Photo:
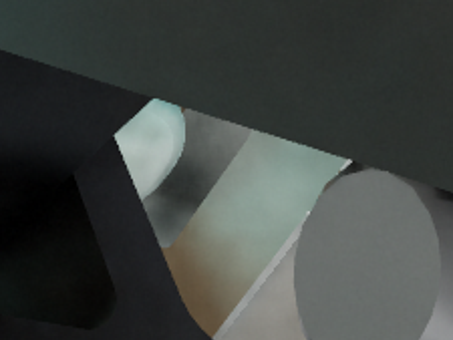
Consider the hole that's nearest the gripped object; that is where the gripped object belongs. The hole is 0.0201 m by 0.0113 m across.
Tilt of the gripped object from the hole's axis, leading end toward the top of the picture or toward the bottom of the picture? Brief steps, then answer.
Leading end at (161, 149)
10 mm back along its center line: (88, 127)
If it were straight, that would be at (86, 129)
The difference has a component of 2.5 px toward the top of the picture
At about 9.33 px/mm, that's 2.5 / 9.33 = 0.3 mm
Its rear end leans asin(0.3 / 10) = 2° that way, so its leading end points toward the bottom of the picture
So: Down
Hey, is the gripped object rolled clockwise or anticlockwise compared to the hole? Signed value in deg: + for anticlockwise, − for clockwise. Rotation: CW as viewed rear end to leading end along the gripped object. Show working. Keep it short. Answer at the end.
Across its leading end, its midline runs from (137, 185) to (185, 113)
Matched to the hole, that would run from (136, 183) to (186, 115)
So it's rolled about 4° anticlockwise
So: 4
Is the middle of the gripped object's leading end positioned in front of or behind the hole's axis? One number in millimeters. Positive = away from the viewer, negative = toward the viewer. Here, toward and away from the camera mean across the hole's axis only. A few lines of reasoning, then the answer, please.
Leading end at (161, 149), hole at (192, 156)
Gap along the axis ≈ 2.8 mm
Pushed straight in, it lands at (181, 155)
Its miss has a component of 11.1 px away from the viewer
Scale that way ≈ 5.13 px/mm
Offset = 11.1 / 5.13 = 2.2 mm
So: 2.2
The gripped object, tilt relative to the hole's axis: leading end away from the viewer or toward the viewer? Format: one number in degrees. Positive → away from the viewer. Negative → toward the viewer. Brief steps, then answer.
If it were straight, the gripped object would be seen about 57° from end-on
It's seen about 55° from end-on
Its rear end leans 57 - 55 = 2° toward the viewer, so its leading end points away from the viewer
So: 2
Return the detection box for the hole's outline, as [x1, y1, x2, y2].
[133, 56, 259, 257]
